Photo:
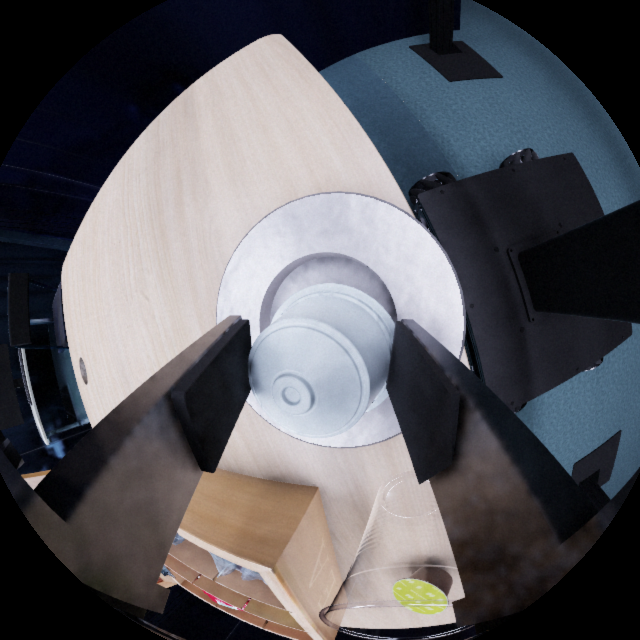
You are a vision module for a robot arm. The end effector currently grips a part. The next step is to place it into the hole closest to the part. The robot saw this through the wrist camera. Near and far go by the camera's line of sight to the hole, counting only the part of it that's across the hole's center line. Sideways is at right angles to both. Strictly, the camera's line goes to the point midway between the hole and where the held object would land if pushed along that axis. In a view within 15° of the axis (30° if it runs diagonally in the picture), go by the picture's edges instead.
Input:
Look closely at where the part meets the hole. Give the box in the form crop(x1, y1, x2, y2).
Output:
crop(160, 140, 530, 510)
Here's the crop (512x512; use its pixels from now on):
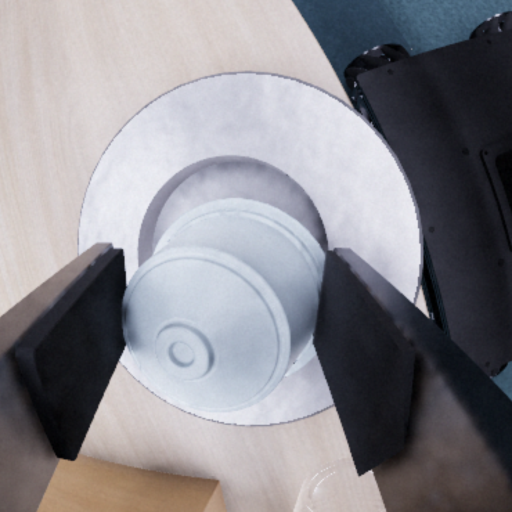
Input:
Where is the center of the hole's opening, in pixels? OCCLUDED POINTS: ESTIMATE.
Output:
x=225, y=257
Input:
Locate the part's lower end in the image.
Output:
x=236, y=297
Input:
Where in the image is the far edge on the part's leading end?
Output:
x=165, y=332
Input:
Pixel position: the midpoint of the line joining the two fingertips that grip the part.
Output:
x=221, y=295
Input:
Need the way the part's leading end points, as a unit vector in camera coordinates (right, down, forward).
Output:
[0.32, -0.17, 0.93]
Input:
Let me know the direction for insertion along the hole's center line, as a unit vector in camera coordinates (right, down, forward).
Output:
[0.31, -0.08, 0.95]
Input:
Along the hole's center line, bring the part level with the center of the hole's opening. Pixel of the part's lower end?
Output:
x=241, y=293
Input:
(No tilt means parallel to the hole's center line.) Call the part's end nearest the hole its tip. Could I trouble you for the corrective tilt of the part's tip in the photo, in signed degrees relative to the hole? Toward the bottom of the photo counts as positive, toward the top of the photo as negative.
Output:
+4.2°
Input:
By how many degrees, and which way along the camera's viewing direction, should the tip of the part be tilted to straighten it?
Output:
3.4° away from the camera
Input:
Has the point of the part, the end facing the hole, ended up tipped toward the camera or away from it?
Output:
Toward the camera
